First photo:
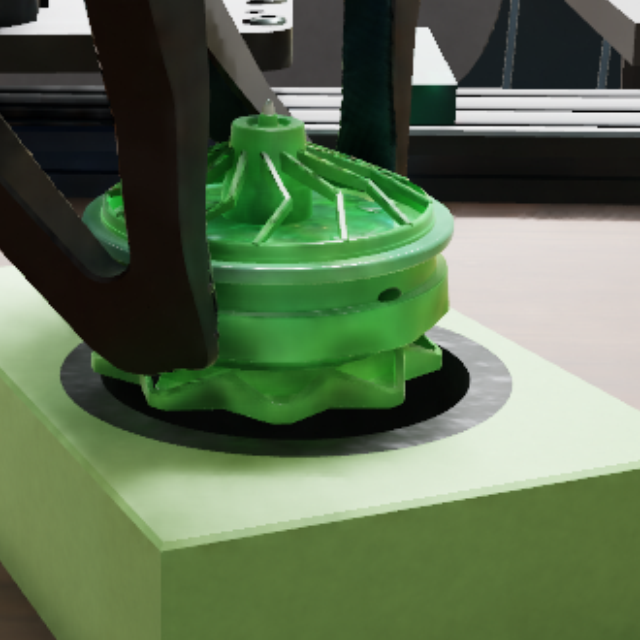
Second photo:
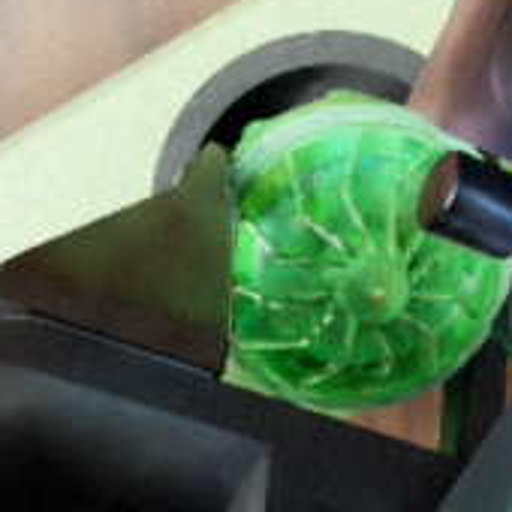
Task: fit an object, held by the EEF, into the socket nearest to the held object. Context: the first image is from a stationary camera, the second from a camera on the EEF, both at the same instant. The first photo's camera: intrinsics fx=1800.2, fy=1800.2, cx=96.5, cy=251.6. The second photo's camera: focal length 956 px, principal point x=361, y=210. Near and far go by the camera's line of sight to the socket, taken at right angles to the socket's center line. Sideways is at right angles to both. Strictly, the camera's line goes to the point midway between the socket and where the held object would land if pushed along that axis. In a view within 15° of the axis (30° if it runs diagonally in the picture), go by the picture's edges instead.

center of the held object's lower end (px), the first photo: x=264, y=358
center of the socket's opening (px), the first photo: x=283, y=370
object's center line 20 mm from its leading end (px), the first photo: x=266, y=223
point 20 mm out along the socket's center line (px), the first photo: x=285, y=235
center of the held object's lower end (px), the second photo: x=340, y=226
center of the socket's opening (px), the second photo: x=331, y=209
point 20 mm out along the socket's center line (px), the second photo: x=347, y=242
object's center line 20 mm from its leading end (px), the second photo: x=360, y=261
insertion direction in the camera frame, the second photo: [-0.16, -0.27, 0.95]
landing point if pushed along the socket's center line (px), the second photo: x=339, y=223
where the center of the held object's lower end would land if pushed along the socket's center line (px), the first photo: x=264, y=372

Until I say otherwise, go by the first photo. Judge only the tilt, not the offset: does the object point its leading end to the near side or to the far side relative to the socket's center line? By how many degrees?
far side, 1 degree

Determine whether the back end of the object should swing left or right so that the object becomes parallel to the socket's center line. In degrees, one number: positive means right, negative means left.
0

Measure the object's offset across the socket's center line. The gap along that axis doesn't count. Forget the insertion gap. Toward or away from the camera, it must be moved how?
Away from the camera

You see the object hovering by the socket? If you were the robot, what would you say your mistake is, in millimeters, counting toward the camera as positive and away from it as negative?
+1.1 mm

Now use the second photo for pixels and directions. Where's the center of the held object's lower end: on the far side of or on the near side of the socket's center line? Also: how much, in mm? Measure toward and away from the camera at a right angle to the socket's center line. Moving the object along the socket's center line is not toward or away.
far side, 3.0 mm

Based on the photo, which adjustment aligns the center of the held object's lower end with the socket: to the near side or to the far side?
near side
